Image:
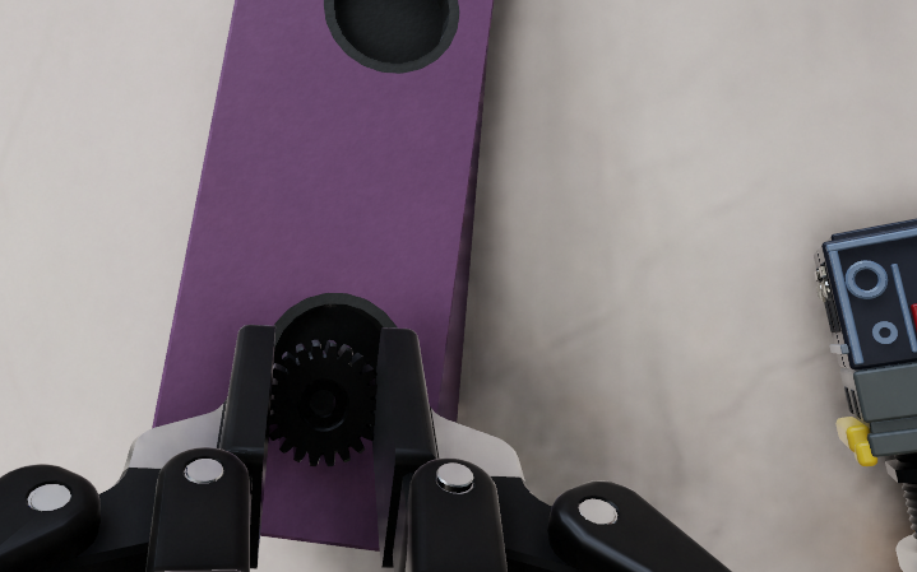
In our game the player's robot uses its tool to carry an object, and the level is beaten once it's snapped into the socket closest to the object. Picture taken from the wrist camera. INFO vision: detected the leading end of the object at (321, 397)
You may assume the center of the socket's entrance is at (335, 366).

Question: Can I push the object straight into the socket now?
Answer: Not yet. Tilt the object's tail end 2.6° right and 6.5° up in the image, pivoting on its leading end. Move the object 3.2 mm right and 6.0 mm up in the image. Then slide it straight in.

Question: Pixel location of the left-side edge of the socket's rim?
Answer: (271, 366)

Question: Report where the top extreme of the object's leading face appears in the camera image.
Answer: (322, 339)

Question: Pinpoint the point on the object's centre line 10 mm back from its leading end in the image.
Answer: (323, 403)

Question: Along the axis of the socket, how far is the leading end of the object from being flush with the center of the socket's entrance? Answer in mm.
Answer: Hard to tell from nearly end-on: about 0 to 11 mm. A side view would help.

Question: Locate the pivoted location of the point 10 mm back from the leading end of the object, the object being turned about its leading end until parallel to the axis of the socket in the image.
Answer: (326, 397)

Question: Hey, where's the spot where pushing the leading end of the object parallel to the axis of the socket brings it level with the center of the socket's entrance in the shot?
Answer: (318, 397)
